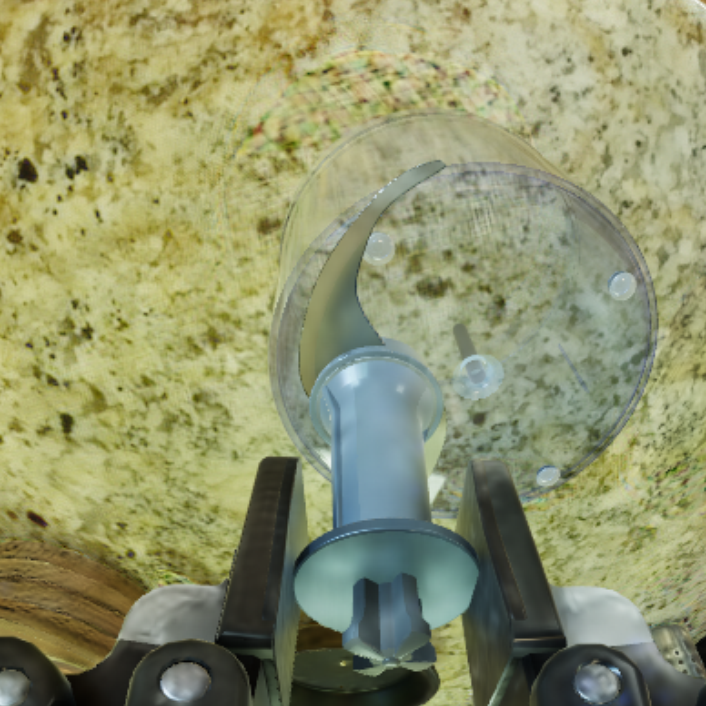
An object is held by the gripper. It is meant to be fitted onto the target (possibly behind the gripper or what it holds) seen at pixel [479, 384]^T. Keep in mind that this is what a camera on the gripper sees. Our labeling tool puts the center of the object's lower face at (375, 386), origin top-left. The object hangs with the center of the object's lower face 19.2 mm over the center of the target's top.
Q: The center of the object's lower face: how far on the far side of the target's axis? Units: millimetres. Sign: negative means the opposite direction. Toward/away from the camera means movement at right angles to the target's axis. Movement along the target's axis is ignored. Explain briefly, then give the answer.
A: Leading end at (375, 386), target at (479, 384)
Gap along the axis ≈ 19.2 mm
Pushed straight on, it lands at (371, 346)
Its miss has a component of 65.4 px nearer to the camera
Scale that way ≈ 3.17 px/mm
Offset = 65.4 / 3.17 = 20.6 mm
Final answer: -20.6

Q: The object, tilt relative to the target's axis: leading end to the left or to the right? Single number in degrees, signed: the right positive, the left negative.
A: 1

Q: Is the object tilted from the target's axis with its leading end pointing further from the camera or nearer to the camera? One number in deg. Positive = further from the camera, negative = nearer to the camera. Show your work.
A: If it were straight, the object would be seen about 33° from end-on
It's seen about 31° from end-on
Its tail end leans 33 - 31 = 2° nearer to the camera, so its leading end points further from the camera
Final answer: 2

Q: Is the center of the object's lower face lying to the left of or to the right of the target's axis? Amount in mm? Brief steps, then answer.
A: Leading end at (375, 386), target at (479, 384)
Gap along the axis ≈ 19.2 mm
Pushed straight on, it lands at (371, 346)
Its miss has a component of 94.8 px to the left
Scale that way ≈ 3.73 px/mm
Offset = 94.8 / 3.73 = 25.4 mm
Final answer: left, 25.4 mm

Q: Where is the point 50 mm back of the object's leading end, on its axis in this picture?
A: (384, 556)

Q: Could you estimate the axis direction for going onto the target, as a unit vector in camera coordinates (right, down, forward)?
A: [-0.02, -0.46, 0.89]

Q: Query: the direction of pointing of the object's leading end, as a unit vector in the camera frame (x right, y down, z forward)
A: [0.01, -0.44, 0.90]

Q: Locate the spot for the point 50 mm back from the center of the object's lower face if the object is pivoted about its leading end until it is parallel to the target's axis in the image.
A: (391, 561)

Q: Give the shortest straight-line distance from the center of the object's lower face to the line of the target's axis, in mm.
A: 32.7 mm

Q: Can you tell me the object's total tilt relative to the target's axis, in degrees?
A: 2°
